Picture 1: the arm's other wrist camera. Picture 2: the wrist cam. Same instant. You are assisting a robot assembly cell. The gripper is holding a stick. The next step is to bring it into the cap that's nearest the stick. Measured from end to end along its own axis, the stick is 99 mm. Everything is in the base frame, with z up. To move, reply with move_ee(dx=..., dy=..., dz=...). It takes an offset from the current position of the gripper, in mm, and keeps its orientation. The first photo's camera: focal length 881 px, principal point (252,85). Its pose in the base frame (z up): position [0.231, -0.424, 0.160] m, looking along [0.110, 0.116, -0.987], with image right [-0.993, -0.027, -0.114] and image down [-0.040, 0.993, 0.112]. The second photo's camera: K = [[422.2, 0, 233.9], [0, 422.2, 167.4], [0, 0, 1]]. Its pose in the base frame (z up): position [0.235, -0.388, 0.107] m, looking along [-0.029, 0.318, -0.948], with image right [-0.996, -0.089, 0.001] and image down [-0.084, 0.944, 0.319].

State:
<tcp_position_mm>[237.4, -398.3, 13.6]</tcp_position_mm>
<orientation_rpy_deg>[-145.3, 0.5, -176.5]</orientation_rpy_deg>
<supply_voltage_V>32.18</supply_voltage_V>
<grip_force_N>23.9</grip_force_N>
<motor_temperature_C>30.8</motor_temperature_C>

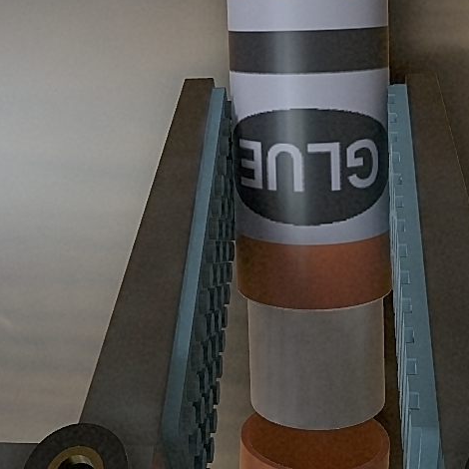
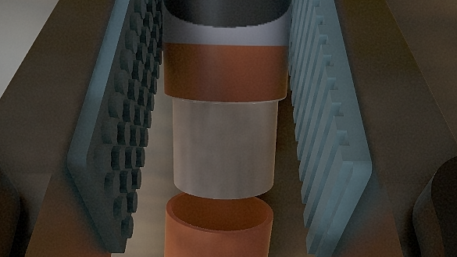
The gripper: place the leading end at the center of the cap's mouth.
move_ee(dx=0.3, dy=8.0, dz=-2.5)

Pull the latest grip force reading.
23.9 N
